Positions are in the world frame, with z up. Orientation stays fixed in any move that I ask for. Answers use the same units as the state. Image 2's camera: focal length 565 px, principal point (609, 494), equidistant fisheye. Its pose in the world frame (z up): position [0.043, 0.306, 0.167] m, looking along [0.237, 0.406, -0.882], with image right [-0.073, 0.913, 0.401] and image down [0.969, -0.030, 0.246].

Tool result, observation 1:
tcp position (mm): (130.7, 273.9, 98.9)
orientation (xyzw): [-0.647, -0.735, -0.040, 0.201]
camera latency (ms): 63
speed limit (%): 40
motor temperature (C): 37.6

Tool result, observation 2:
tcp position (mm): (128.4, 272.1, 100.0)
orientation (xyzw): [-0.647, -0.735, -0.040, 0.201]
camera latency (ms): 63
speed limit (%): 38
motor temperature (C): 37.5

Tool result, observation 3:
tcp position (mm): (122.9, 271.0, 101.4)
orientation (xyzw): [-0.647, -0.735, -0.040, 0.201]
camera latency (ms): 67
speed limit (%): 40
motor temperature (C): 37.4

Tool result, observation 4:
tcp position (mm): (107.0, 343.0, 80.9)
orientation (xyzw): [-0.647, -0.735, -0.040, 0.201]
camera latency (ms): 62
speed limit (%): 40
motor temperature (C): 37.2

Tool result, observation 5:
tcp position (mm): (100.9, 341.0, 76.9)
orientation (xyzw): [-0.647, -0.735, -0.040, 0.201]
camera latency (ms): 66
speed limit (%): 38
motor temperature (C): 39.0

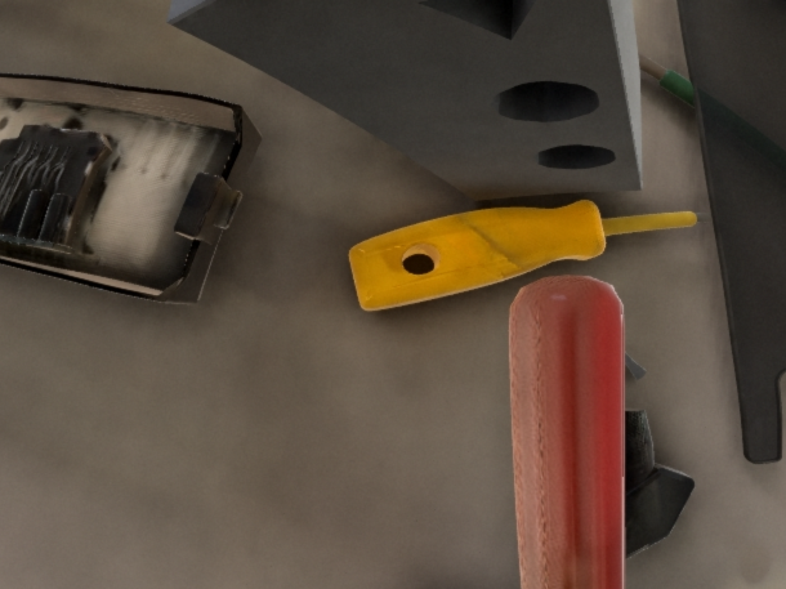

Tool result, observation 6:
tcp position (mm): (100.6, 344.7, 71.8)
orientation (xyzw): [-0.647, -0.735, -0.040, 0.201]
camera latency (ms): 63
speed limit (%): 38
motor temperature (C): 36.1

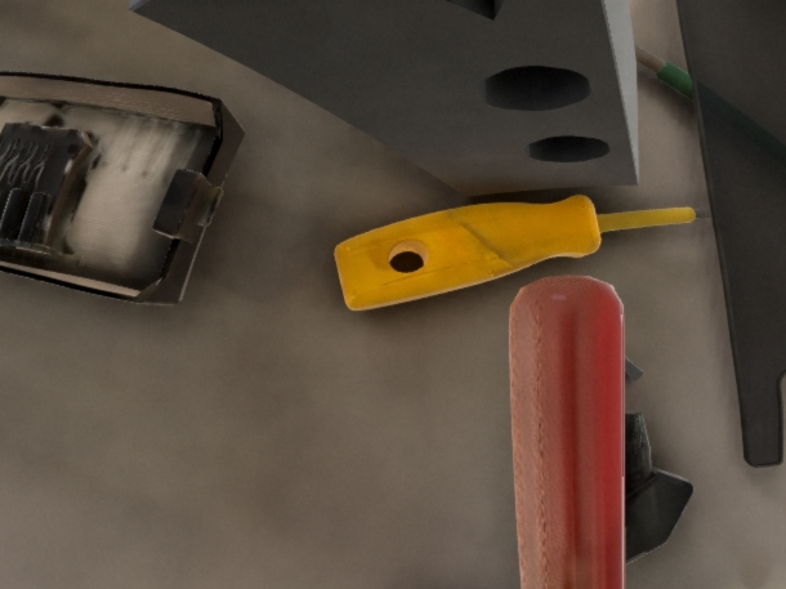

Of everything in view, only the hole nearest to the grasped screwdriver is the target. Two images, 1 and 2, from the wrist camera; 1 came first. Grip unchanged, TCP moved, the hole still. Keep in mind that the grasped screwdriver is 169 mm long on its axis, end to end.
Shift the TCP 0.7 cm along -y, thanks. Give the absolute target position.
(100.6, 337.7, 71.8)
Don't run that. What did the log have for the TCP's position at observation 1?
(130.7, 273.9, 98.9)
